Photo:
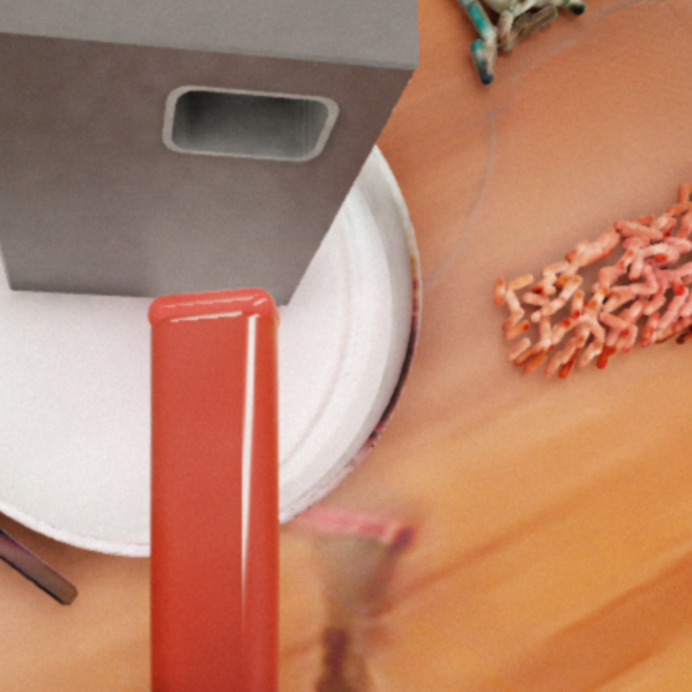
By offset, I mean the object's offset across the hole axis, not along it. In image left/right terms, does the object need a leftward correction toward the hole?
No
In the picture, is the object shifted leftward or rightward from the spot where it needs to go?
It's shifted leftward.
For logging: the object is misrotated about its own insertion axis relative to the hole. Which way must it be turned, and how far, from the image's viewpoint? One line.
clockwise 21 degrees
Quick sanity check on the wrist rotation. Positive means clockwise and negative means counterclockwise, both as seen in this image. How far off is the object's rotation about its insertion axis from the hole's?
-21°
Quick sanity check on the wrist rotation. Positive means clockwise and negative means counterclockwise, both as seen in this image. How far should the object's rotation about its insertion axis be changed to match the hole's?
21°
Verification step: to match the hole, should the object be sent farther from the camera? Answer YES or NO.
YES
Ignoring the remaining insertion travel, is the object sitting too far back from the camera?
No.
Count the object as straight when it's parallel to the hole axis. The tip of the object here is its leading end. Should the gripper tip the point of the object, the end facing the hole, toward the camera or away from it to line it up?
Away from it
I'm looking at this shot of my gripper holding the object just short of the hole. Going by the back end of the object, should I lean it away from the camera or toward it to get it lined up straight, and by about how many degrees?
Toward the camera, 2°
